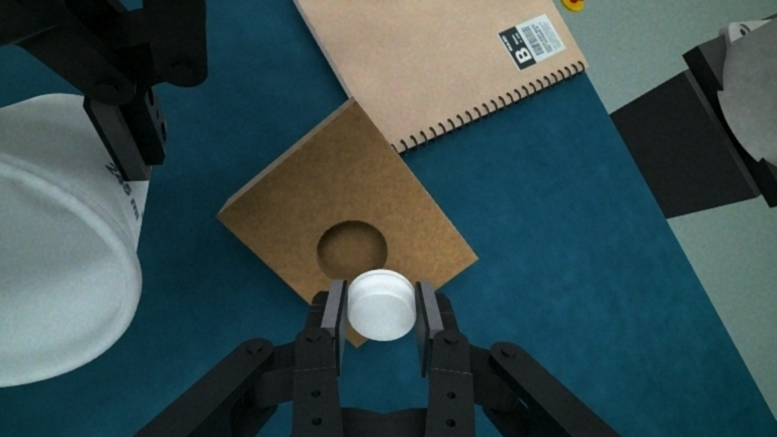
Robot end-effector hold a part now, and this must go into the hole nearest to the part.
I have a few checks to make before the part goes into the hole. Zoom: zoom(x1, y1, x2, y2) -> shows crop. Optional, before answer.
zoom(250, 170, 460, 380)
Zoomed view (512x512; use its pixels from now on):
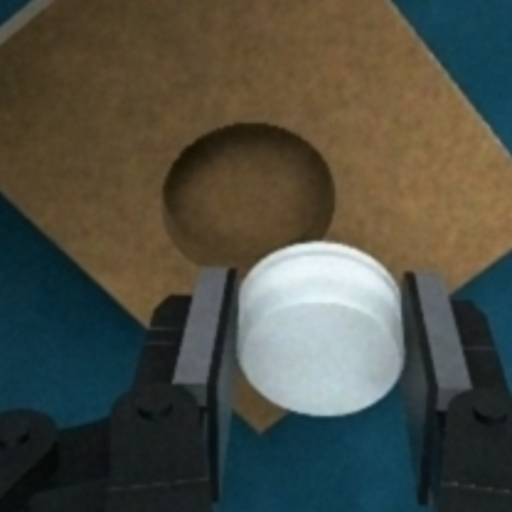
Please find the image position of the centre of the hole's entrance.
[249, 203]
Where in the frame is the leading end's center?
[319, 304]
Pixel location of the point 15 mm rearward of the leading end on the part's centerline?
[319, 360]
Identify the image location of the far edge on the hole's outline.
[263, 277]
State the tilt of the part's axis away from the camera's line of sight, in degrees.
41°
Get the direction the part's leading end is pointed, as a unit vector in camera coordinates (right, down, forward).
[-0.01, -0.50, 0.87]
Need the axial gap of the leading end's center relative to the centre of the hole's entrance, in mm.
22.9 mm
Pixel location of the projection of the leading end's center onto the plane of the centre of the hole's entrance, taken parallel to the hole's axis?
[306, 246]
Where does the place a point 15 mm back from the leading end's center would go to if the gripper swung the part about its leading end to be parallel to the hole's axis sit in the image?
[329, 350]
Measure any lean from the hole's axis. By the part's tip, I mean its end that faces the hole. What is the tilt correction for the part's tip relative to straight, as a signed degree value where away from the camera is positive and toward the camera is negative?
+8°
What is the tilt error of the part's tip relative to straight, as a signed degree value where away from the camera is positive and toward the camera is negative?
-8°
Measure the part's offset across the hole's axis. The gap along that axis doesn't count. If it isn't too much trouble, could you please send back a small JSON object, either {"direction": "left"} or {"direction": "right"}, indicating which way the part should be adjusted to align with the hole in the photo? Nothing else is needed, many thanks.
{"direction": "left"}
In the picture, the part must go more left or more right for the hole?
More left
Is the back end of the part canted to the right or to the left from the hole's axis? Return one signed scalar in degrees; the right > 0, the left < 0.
-8
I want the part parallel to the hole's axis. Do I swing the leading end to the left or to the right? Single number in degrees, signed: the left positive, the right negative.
8
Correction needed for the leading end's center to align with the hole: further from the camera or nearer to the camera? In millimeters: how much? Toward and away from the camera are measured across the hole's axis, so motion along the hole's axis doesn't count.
nearer, 12.3 mm
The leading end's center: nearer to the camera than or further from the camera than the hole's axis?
further
